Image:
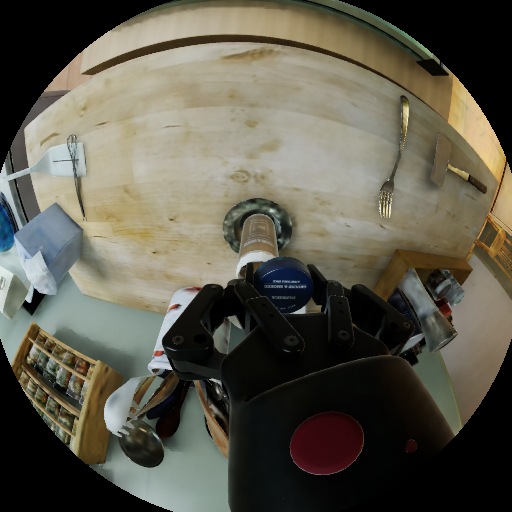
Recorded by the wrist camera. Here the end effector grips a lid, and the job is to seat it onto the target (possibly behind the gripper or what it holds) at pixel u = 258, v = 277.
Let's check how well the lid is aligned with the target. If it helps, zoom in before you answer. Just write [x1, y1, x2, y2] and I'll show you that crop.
[210, 190, 350, 330]
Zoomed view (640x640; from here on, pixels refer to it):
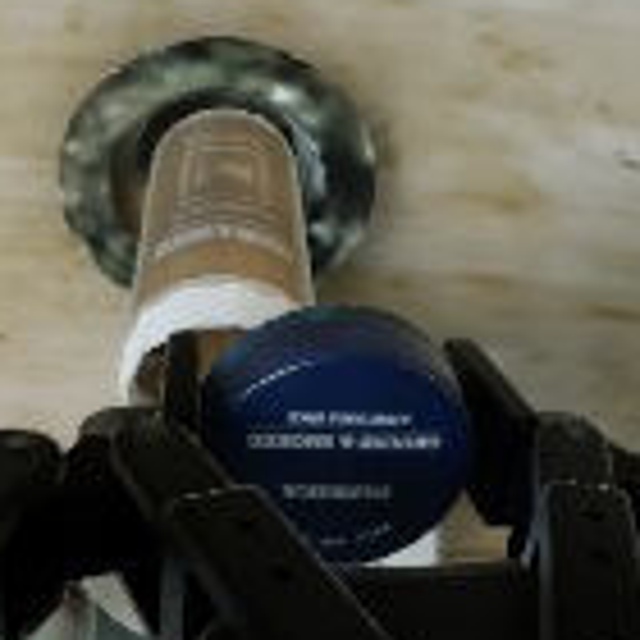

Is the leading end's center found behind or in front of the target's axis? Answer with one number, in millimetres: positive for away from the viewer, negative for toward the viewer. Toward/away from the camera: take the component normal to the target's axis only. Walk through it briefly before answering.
Leading end at (327,421), target at (221,398)
Gap along the axis ≈ 22.0 mm
Pushed straight on, it lands at (317,346)
Its miss has a component of 45.6 px toward the viewer
Scale that way ≈ 3.37 px/mm
Offset = 45.6 / 3.37 = 13.5 mm
=> -13.5

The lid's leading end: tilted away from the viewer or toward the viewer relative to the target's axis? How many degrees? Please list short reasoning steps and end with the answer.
Leading end at (327,421)
10 mm back along its center line: (335,453)
If it were straight, that would be at (332,460)
The difference has a component of 6.2 px toward the viewer
At about 3.58 px/mm, that's 6.2 / 3.58 = 1.7 mm
Its back end leans asin(1.7 / 10) = 10° that way, so its leading end points away from the viewer
=> 10° away
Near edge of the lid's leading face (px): (324,303)
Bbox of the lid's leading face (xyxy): [193, 303, 457, 520]
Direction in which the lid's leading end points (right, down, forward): [-0.02, -0.47, 0.88]
